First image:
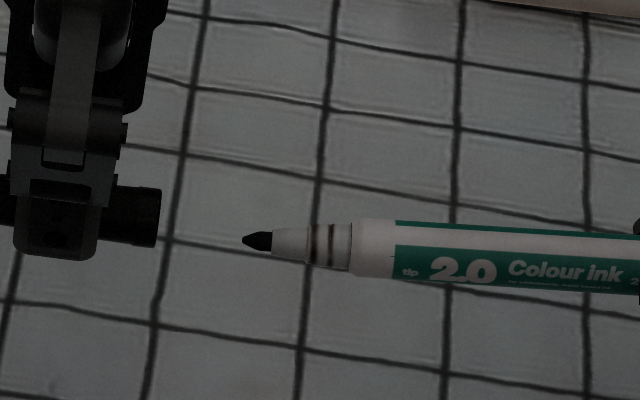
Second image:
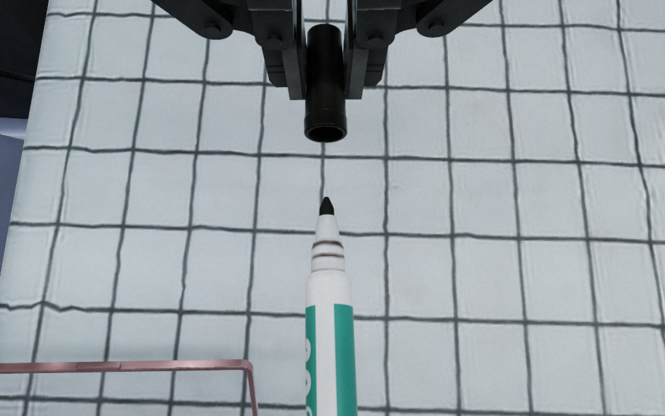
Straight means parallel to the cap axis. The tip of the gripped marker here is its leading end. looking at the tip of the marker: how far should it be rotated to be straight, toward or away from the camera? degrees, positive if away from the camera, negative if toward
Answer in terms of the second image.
-4°
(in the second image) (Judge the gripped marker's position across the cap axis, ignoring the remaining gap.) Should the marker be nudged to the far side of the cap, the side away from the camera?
No
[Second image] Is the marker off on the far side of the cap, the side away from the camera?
Yes
